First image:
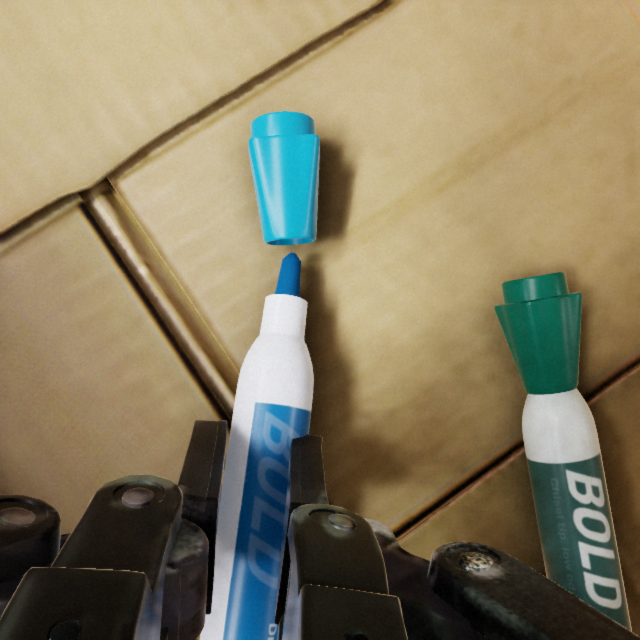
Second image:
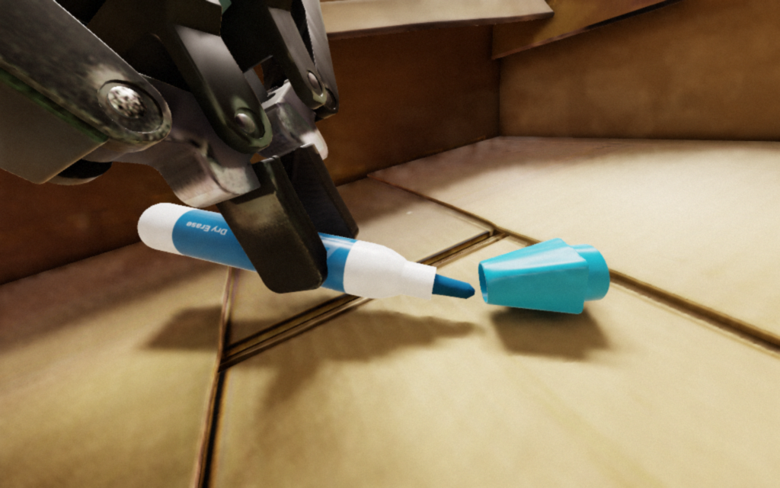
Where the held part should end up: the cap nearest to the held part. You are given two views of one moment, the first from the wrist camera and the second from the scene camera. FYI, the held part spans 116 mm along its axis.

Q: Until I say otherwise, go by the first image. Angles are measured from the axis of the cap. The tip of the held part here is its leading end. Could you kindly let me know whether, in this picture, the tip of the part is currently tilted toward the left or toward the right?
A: The tip is tilted toward the right.
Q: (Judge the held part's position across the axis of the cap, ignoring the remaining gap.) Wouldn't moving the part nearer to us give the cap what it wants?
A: Yes
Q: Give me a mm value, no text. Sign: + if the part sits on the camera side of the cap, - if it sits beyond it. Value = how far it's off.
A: -2.9
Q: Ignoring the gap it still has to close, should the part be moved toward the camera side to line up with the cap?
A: Yes
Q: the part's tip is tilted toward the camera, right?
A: no
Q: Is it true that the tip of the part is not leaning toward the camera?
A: Yes
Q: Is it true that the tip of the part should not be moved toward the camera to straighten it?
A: No
